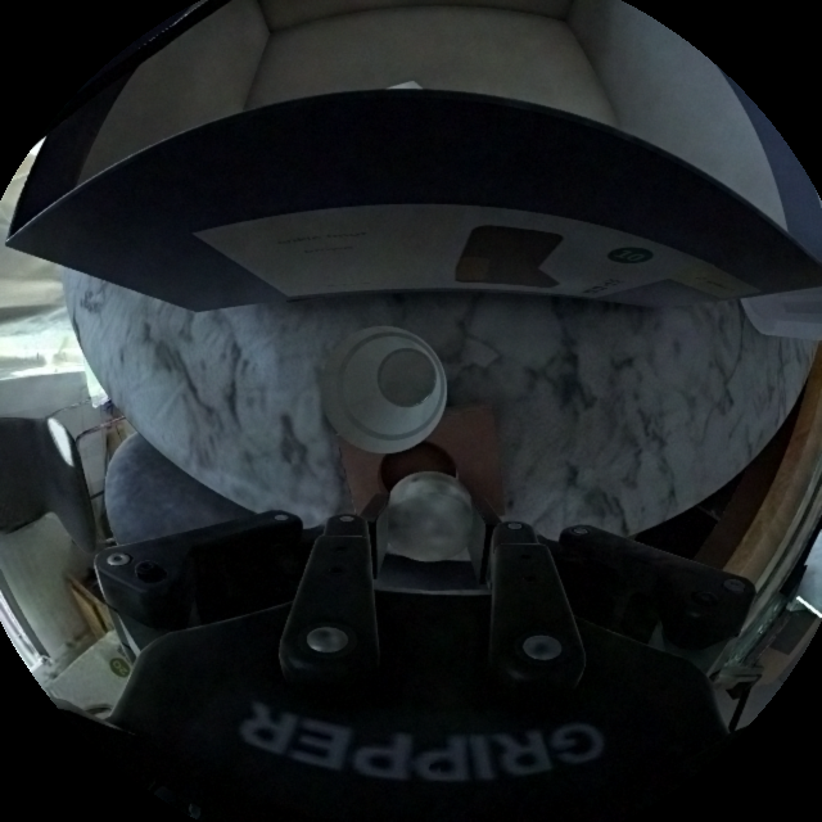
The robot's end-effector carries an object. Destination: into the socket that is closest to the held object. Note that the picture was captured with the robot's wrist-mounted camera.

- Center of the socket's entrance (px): [417, 479]
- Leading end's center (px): [429, 507]
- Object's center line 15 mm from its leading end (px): [428, 529]
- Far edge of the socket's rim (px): [415, 515]
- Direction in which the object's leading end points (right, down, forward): [0.08, -0.32, 0.94]
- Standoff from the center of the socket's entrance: 11.6 mm
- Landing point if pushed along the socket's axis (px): [429, 496]

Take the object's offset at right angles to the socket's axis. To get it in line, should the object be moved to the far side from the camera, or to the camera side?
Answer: To the camera side, 8.3 mm.

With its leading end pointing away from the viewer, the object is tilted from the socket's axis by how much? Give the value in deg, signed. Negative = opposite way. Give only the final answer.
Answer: -11

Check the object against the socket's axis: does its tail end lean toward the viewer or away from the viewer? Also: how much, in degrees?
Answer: Away, 11°

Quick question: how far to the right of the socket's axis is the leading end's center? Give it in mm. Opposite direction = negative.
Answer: 6.4

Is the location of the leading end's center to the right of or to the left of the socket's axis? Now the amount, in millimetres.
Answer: Right, 6.4 mm
